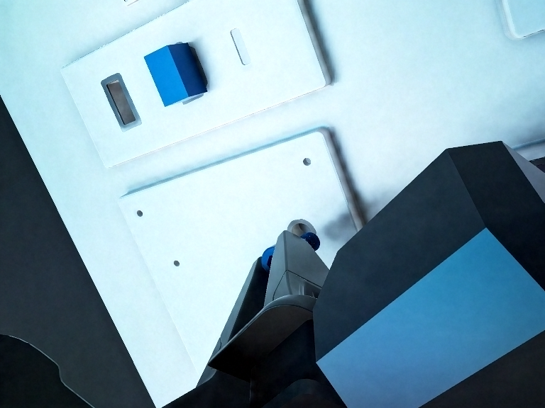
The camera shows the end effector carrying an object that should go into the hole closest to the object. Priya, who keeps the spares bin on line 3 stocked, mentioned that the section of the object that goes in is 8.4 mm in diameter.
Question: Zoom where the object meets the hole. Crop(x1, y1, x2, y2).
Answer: crop(260, 190, 360, 290)
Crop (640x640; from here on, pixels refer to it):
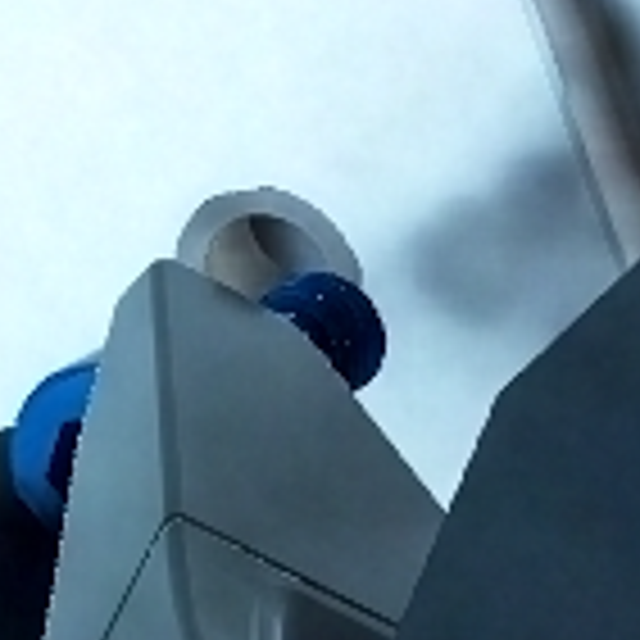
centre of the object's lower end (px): (328, 332)
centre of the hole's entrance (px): (267, 274)
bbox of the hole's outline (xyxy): [205, 214, 329, 334]
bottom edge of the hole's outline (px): (265, 334)
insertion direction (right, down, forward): [0.34, -0.34, 0.88]
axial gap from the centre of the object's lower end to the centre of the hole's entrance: 11 mm
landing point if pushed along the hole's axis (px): (372, 267)
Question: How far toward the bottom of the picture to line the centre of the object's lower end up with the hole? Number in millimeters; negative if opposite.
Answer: 2
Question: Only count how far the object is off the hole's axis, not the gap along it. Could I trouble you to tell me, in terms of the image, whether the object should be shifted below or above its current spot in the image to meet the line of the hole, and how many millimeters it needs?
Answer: Below, 2 mm
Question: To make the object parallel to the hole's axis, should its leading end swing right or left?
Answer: left
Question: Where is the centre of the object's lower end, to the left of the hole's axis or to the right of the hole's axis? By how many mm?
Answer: 7 mm right
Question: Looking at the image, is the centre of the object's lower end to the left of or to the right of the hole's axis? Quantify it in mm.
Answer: 7 mm right
